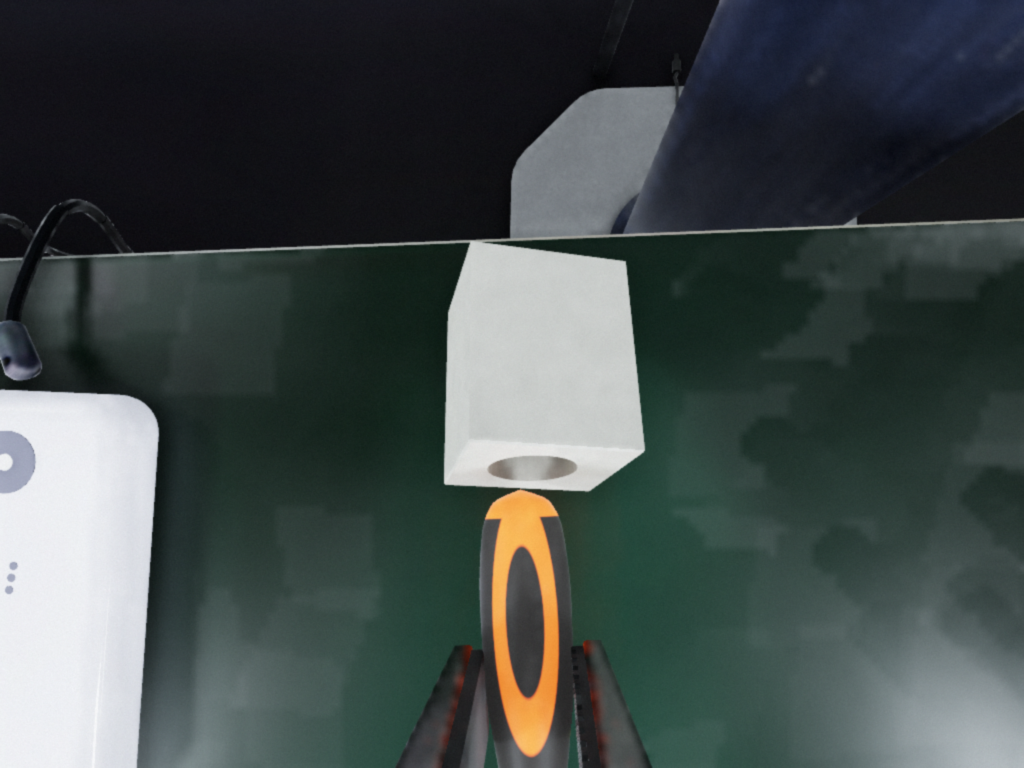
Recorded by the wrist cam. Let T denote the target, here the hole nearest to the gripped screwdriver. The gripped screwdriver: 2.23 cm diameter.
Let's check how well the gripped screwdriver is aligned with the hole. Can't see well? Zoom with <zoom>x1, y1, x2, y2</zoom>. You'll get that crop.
<zoom>260, 228, 800, 768</zoom>
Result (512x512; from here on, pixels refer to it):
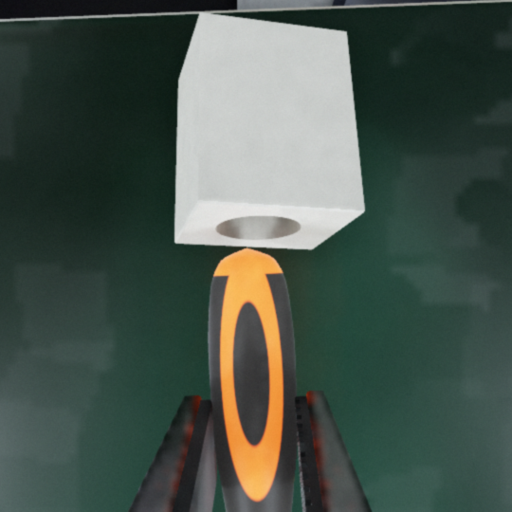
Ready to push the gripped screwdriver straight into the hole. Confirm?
Not yet. Tilt the gripped screwdriver's tail end 12° closer to the camera, pivoting on its leading end. Shift the gripped screwdriver 3 mm right and 3 mm farther from the camera. Then guide it straight in.
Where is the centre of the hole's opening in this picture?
(258, 228)
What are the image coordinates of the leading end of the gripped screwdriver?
(246, 248)
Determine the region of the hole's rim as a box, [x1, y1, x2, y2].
[215, 215, 300, 239]
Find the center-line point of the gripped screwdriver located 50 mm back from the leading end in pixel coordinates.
(255, 449)
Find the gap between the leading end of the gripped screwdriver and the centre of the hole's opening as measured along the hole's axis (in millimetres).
6 mm
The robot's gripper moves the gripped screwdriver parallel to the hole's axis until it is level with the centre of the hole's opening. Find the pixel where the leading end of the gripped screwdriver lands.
(246, 225)
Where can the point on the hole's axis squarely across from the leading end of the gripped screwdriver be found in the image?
(258, 250)
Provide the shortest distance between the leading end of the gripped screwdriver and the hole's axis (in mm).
4 mm
